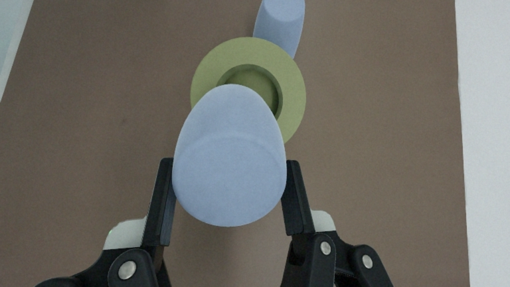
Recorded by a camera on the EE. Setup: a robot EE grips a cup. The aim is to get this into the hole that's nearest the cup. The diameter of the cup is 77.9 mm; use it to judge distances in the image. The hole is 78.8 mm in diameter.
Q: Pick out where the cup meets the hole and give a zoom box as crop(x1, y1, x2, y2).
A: crop(110, 20, 330, 240)
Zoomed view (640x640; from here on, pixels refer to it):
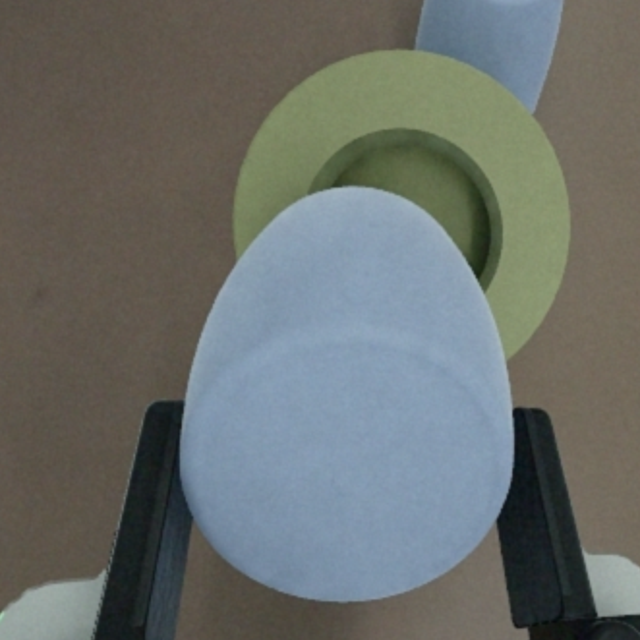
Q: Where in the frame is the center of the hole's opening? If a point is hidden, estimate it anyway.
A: (401, 238)
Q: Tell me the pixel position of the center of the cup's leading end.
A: (358, 303)
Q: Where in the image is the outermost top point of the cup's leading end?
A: (354, 186)
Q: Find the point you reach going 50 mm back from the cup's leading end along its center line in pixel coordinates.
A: (356, 355)
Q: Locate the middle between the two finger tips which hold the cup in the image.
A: (358, 401)
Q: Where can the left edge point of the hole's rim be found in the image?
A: (300, 238)
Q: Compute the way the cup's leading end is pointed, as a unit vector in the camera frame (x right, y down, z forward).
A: [-0.11, -0.38, 0.92]
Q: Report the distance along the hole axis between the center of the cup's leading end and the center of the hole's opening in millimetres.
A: Hard to tell when looking along the axis: probably 12 to 33 mm. A side view would help.
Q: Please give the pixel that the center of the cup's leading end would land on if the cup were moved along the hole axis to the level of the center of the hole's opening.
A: (366, 295)
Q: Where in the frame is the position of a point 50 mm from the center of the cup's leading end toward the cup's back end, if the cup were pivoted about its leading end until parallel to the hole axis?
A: (334, 329)
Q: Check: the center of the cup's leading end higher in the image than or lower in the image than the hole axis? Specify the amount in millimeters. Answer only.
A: Lower, 22.2 mm
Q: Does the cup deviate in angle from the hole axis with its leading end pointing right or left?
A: Left
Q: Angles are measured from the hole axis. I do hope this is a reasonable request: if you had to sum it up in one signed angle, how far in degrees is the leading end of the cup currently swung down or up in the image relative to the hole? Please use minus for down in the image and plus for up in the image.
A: +8°
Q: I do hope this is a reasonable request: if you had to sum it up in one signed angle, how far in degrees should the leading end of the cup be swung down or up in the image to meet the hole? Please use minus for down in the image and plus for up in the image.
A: -8°
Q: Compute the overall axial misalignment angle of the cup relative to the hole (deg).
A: 10°
